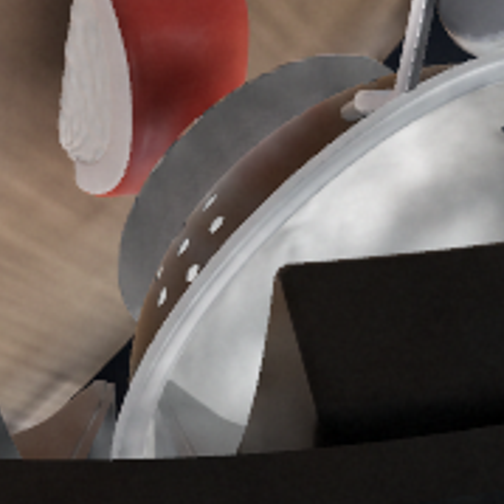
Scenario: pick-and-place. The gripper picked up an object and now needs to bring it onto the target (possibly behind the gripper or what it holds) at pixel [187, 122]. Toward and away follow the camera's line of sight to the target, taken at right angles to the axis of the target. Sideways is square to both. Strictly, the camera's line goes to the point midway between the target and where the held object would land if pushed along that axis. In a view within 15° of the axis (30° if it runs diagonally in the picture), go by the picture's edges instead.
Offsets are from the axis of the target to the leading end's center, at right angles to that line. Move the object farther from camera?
Yes

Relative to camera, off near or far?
Near

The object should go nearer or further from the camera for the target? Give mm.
Further, 2.8 mm.

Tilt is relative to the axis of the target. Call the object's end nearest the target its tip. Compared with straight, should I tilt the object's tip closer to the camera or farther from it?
Closer to the camera.
